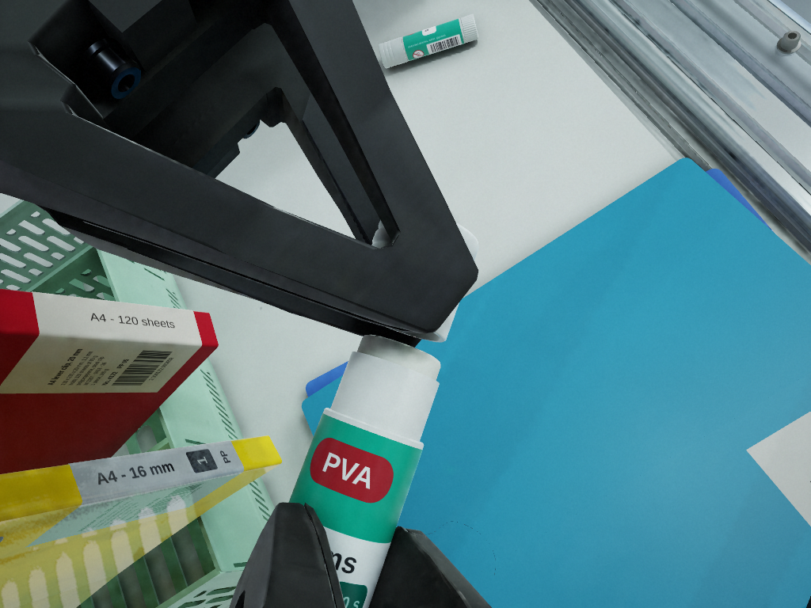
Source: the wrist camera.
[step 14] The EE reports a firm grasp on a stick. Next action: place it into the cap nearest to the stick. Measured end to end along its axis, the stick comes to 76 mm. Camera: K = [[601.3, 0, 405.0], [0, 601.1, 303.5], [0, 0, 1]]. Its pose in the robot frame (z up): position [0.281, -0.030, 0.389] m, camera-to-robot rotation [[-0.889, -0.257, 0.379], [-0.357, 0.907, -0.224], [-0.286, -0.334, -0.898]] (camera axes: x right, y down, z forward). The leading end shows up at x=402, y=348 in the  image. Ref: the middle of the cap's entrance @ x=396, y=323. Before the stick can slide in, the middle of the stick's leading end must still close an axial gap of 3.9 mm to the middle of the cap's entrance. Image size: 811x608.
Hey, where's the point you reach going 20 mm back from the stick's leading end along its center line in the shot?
x=365, y=451
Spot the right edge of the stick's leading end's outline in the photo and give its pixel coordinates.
x=442, y=362
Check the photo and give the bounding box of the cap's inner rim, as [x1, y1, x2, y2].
[351, 305, 440, 340]
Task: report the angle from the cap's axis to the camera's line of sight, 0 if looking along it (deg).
81.4
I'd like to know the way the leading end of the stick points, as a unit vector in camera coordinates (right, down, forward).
[0.34, -0.92, 0.19]
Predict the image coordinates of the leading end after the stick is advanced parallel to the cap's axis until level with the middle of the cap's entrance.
x=409, y=328
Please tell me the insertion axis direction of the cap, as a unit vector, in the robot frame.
[0.00, -1.00, 0.04]
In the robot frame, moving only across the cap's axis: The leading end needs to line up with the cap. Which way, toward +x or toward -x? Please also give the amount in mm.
2 mm +x
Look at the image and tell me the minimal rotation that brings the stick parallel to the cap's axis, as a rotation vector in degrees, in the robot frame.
[0, 0, 0]
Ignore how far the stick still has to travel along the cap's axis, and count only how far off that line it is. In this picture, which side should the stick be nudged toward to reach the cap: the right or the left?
It should be nudged toward the left.
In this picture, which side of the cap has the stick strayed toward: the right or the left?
It has strayed toward the right.
